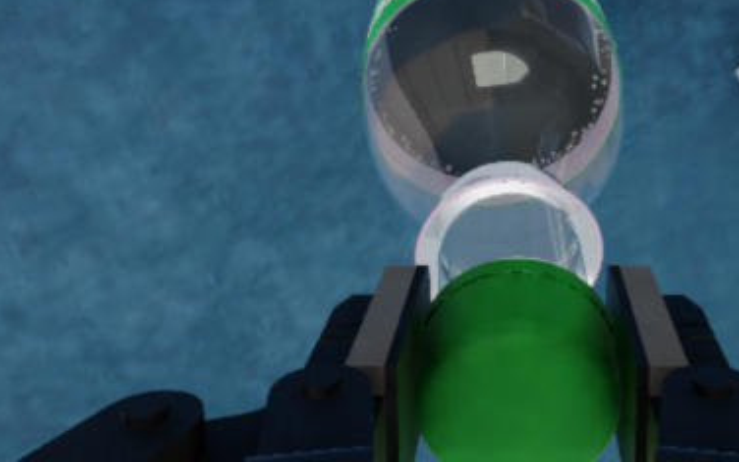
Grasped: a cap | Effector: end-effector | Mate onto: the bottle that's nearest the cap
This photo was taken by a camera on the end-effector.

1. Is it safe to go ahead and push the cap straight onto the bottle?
No. Tilt the cap's rear end 3° right and 5° farther from the camera, pivoting on its leading end. Shift the cap 2.4 mm closer to the camera. Then guide it straight on.
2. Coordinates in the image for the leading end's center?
(517, 341)
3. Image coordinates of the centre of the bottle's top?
(516, 320)
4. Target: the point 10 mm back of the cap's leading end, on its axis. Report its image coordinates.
(517, 382)
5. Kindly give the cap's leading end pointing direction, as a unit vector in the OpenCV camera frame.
[-0.01, -0.34, 0.94]
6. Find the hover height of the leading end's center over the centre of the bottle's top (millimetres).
2.0
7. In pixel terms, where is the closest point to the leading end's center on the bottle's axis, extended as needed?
(517, 329)
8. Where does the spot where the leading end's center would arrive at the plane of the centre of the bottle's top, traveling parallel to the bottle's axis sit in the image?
(516, 332)
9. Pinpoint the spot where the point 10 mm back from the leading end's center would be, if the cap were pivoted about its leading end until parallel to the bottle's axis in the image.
(522, 387)
